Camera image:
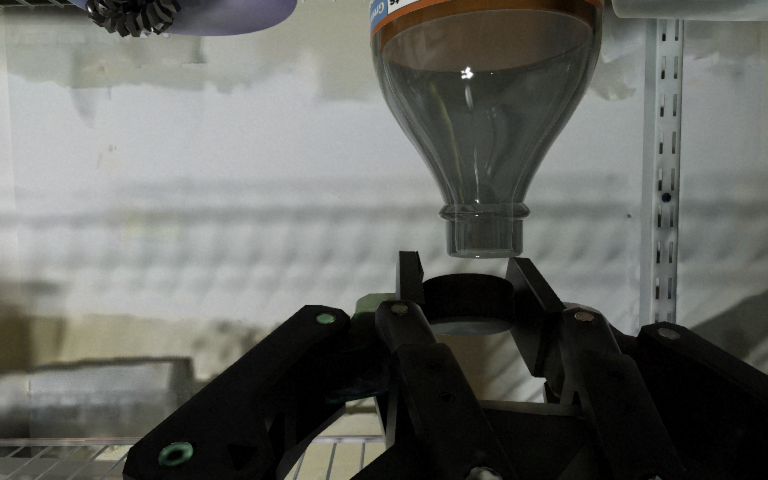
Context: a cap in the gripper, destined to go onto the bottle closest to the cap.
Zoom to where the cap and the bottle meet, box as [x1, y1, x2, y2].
[350, 170, 520, 340]
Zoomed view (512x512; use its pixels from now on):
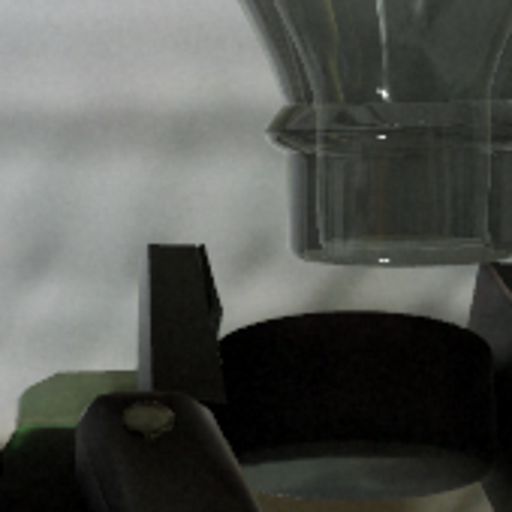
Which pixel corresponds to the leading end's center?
(348, 356)
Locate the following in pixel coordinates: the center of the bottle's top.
(401, 256)
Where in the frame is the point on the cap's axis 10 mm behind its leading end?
(350, 447)
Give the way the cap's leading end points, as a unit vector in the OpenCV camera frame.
[0.04, -0.92, 0.39]
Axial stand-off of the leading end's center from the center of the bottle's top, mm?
10.7 mm
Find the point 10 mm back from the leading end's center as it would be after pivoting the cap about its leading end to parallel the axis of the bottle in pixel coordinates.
(348, 447)
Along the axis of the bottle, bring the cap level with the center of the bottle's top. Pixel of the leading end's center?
(348, 256)
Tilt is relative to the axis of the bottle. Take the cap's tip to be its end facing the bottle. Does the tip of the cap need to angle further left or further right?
Further right
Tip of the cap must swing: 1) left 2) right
2
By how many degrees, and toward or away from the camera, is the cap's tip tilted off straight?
27 degrees, away from the camera.
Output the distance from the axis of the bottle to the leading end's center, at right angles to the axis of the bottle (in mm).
5.6
